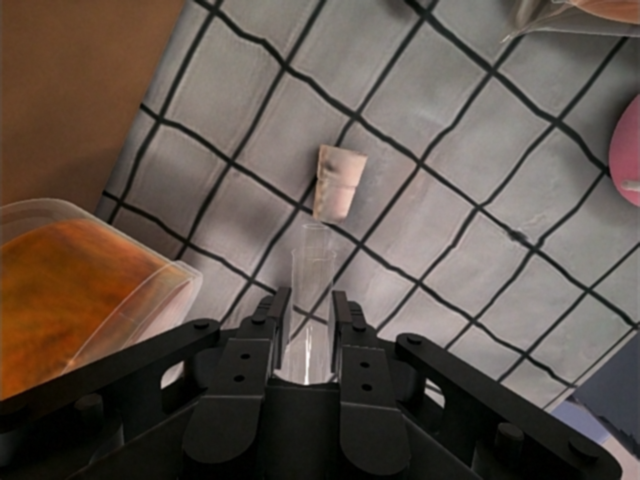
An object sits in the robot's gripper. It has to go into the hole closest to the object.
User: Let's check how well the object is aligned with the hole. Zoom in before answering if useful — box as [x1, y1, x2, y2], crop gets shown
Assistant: [250, 190, 380, 320]
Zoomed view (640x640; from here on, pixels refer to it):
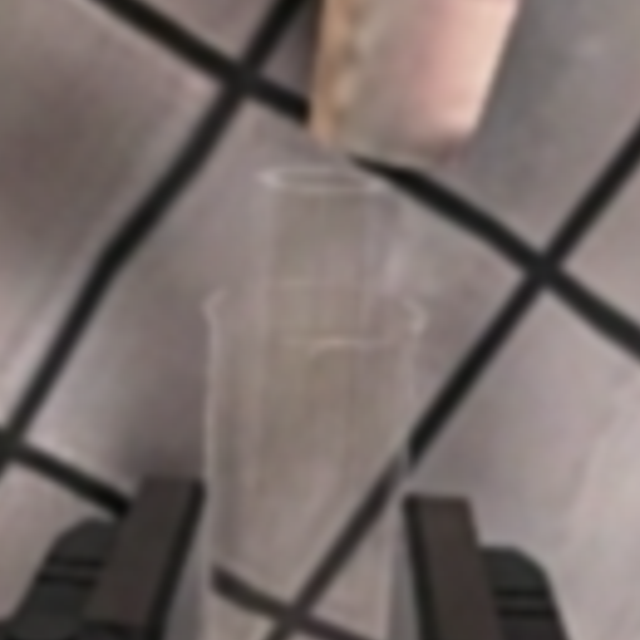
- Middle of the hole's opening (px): [385, 147]
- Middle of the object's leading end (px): [323, 180]
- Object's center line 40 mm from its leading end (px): [299, 582]
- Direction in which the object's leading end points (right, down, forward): [0.06, -0.98, -0.21]
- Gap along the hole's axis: 4 mm
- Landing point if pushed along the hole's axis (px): [331, 142]
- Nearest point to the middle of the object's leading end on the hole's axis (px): [376, 185]
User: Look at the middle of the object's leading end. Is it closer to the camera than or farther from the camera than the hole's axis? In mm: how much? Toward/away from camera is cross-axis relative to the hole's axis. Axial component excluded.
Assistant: Hard to tell from this view: somewhere between 11 mm closer and 1 mm closer. I'd look again from closer, or from another side.
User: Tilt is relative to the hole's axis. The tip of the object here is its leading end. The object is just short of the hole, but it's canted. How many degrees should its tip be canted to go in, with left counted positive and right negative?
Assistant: -9°
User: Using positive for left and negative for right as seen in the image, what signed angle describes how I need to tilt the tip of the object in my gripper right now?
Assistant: -9°
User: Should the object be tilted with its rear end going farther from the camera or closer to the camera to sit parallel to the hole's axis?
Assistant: Farther
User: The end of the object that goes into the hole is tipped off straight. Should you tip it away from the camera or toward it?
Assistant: toward
